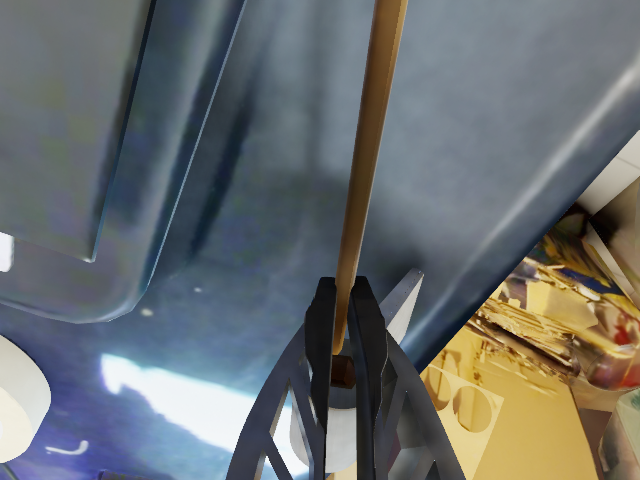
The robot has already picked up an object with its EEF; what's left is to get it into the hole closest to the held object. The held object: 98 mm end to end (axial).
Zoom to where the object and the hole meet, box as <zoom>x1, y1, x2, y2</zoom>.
<zoom>260, 230, 420, 390</zoom>
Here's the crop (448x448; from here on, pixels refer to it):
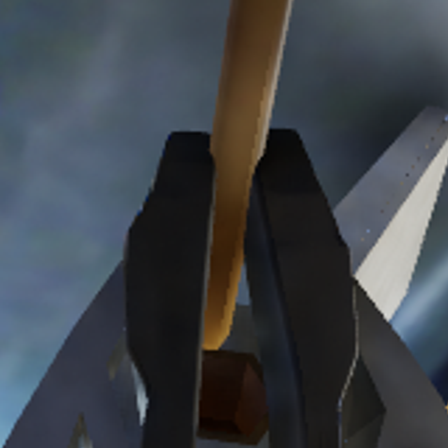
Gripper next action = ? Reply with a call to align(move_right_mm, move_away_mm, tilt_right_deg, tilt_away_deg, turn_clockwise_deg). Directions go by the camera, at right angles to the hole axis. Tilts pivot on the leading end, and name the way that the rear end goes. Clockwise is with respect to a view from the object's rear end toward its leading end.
align(2.8, -5.3, 0, 8, 0)
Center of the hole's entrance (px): x=221, y=394
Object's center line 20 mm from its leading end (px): x=225, y=218
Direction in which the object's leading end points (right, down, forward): [-0.07, 0.69, 0.72]
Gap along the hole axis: 3 mm
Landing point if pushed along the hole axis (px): x=203, y=347
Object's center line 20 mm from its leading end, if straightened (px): x=230, y=197
